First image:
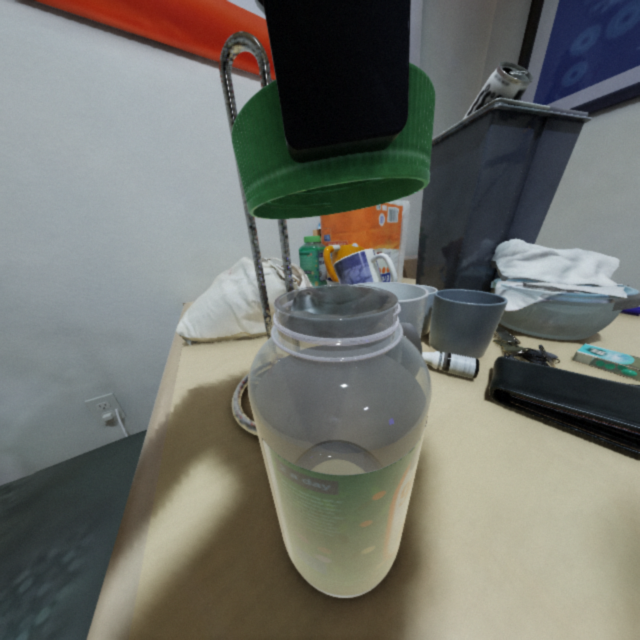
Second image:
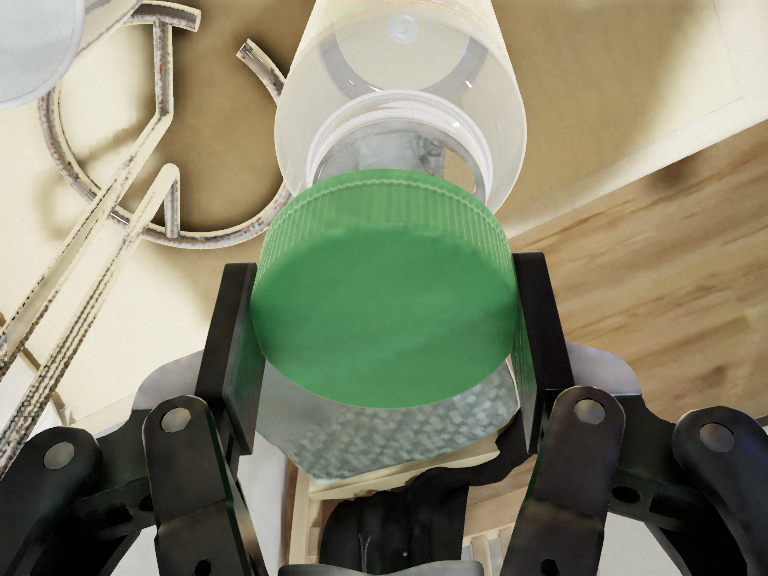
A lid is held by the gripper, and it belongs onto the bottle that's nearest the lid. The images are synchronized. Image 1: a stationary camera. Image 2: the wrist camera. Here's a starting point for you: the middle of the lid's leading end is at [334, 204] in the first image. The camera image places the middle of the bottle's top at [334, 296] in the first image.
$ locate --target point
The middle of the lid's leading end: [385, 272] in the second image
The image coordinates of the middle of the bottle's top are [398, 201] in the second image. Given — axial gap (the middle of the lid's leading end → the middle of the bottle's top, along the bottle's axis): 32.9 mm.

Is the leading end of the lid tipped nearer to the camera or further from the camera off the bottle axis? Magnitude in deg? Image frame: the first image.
Further, 1 degree
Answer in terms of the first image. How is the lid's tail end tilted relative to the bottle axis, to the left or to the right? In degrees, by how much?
Left, 5 degrees
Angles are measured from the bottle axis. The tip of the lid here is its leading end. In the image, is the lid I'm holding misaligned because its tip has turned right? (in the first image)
Yes
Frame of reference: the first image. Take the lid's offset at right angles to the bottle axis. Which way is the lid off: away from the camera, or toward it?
away
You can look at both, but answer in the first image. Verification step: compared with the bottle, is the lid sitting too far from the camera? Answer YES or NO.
YES
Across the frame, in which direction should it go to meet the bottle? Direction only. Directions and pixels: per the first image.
left
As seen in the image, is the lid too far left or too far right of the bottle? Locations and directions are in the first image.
Too far right
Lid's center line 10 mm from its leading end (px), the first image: [331, 170]
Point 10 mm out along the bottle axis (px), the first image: [333, 271]
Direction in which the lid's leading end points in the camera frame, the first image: [0.13, 0.91, 0.38]
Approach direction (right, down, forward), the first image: [0.05, 0.93, 0.38]
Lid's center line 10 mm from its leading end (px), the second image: [385, 302]
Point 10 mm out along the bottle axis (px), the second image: [397, 221]
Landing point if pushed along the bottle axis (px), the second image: [389, 199]
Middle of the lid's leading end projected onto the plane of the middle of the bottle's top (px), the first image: [335, 295]
